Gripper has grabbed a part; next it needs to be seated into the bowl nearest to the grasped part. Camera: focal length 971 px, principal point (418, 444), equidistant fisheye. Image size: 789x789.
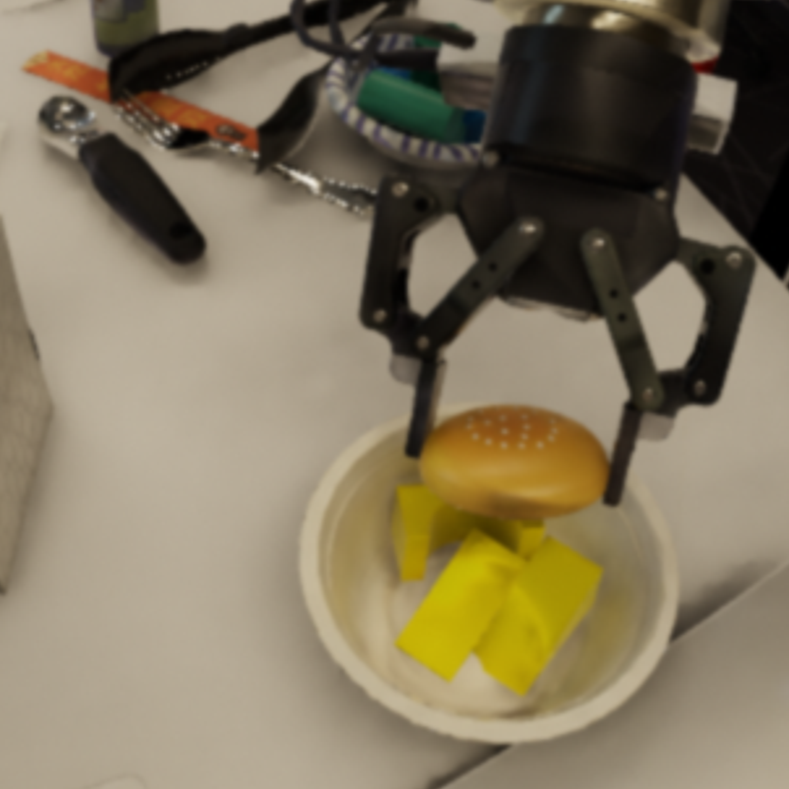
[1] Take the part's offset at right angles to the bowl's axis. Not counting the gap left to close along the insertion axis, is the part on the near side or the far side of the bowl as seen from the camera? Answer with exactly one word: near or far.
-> far

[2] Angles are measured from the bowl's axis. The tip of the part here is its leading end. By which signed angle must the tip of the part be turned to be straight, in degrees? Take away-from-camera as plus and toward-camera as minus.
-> +25°

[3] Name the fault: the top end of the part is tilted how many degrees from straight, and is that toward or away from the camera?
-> 25 degrees away from the camera

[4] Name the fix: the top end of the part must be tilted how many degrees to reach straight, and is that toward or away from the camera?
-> 25 degrees toward the camera

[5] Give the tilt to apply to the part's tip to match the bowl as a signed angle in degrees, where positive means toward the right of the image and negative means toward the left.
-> -13°
